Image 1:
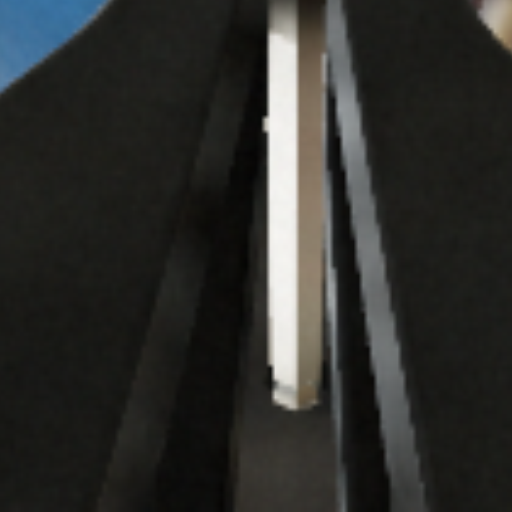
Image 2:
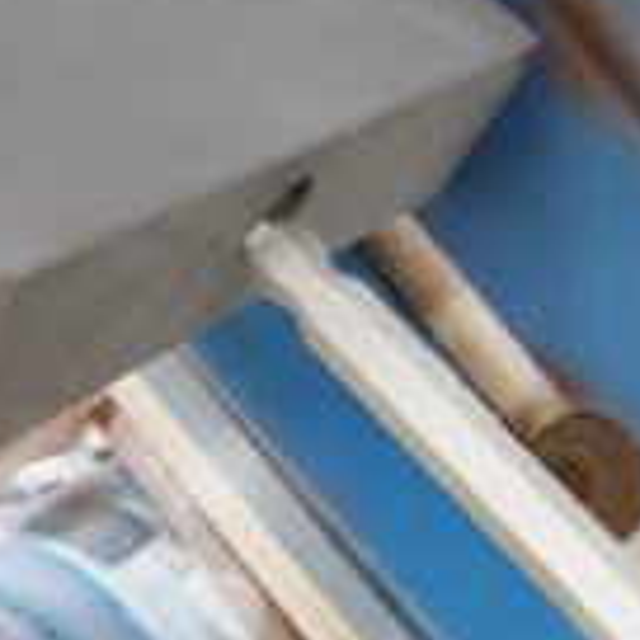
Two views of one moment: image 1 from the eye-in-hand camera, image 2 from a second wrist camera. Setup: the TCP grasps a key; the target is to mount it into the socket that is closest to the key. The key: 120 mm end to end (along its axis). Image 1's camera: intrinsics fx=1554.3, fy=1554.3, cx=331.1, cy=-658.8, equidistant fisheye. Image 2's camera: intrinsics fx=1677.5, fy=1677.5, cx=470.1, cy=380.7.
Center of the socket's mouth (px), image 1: (296, 374)
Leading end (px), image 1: (296, 396)
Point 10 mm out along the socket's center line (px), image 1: (297, 323)
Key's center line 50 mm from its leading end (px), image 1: (297, 147)
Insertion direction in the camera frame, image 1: [-0.02, 0.96, 0.29]
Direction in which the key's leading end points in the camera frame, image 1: [-0.02, 0.90, 0.43]
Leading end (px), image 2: (260, 235)
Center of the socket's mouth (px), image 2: (280, 214)
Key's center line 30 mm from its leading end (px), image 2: (566, 551)
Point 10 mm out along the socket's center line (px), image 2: (387, 307)
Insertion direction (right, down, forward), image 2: [-0.75, -0.65, 0.08]
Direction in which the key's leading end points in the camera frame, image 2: [-0.68, -0.70, 0.21]
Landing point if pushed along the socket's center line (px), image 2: (254, 229)
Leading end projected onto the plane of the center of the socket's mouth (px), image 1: (296, 398)
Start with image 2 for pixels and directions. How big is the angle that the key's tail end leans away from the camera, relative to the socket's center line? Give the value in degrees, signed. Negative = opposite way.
-7.3
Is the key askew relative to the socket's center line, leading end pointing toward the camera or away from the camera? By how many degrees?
Away, 7.3°
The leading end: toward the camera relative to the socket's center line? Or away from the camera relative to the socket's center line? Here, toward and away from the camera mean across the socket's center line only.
Toward
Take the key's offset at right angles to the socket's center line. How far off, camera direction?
3 mm too close to the camera.
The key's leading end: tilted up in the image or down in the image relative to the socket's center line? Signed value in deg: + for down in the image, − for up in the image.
-4.5
